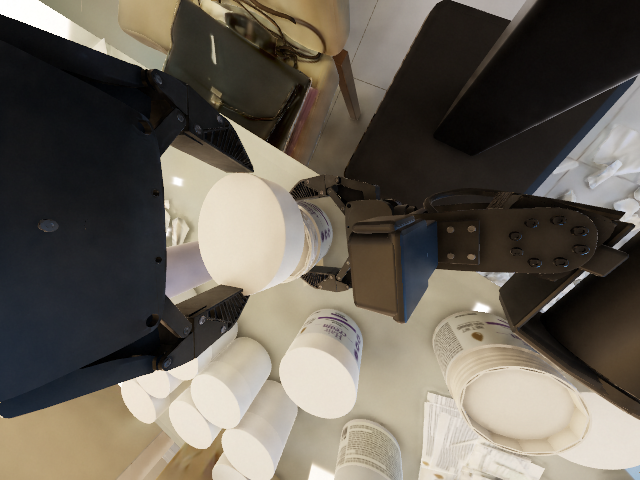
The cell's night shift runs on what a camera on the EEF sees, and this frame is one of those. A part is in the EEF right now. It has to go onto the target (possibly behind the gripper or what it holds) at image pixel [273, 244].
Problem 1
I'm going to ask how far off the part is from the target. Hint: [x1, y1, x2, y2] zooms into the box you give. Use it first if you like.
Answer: [170, 100, 380, 310]
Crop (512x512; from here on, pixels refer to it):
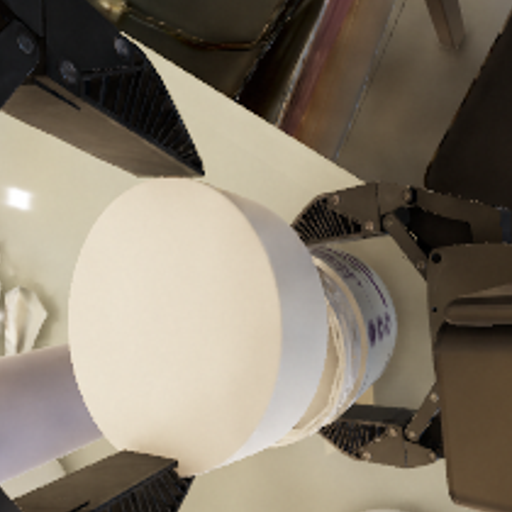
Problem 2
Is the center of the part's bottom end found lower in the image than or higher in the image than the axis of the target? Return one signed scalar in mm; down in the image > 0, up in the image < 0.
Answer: -15.0
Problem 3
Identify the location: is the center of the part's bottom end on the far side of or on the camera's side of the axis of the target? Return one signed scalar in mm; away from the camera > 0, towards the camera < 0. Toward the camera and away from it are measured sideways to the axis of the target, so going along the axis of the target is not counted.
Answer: -12.2
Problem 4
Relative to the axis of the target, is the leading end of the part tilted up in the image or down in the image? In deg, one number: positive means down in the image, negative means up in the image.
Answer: 10
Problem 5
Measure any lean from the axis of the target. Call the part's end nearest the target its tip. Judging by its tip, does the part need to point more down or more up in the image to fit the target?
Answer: up
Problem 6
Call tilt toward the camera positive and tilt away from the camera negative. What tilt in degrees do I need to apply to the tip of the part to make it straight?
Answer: -5°
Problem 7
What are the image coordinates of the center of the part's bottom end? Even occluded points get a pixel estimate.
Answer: [216, 327]
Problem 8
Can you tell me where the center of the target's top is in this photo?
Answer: [251, 353]
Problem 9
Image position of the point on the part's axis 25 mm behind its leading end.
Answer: [162, 328]
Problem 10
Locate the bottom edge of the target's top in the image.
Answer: [284, 446]
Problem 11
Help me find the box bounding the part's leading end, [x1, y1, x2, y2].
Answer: [128, 195, 327, 456]
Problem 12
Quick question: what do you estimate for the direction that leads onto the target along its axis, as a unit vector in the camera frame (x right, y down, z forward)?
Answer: [0.30, -0.19, 0.94]
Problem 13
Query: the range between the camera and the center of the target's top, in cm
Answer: 22.3 cm
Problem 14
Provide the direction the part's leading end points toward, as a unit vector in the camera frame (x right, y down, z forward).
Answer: [0.43, -0.04, 0.90]
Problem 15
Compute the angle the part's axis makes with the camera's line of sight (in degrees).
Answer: 44°
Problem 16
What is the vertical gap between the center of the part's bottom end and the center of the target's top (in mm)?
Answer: 34.9 mm
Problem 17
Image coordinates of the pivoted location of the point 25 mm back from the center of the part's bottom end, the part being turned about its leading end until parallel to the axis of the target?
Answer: [171, 339]
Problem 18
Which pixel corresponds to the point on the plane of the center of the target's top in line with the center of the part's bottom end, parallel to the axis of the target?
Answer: [261, 315]
